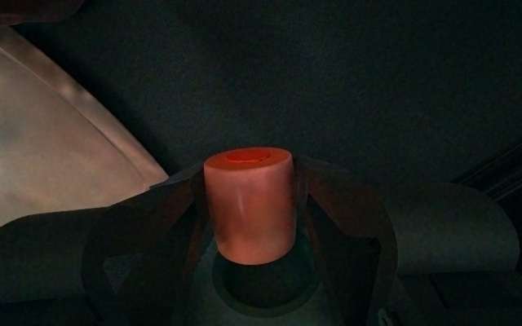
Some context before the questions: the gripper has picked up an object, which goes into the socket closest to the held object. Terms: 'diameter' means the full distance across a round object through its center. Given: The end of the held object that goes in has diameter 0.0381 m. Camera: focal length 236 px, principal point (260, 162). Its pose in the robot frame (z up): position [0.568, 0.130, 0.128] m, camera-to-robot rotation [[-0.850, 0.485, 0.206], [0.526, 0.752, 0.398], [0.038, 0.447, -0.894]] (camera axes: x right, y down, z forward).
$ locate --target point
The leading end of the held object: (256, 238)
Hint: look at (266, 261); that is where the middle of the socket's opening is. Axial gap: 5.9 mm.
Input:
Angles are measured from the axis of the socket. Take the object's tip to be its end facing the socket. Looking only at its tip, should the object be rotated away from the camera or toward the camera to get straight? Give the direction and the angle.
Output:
Away from the camera, 10°
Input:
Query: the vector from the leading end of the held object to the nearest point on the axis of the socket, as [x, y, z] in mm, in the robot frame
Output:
[-3.3, 1.6, 8.4]
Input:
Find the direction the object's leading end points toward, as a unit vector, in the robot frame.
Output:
[0.45, 0.87, 0.18]
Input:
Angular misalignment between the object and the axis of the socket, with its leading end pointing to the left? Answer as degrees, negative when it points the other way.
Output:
1
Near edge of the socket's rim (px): (273, 307)
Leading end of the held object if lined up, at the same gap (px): (265, 252)
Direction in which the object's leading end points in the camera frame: [0.08, 0.96, 0.28]
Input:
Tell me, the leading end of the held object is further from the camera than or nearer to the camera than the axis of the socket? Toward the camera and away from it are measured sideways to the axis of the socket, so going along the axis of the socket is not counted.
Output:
Further
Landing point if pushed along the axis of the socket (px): (257, 247)
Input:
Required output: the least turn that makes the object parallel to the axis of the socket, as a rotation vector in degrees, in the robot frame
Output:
[-9, 5, 1]
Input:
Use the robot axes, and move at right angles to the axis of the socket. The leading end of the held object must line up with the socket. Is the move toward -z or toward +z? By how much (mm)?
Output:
8.4 mm +z
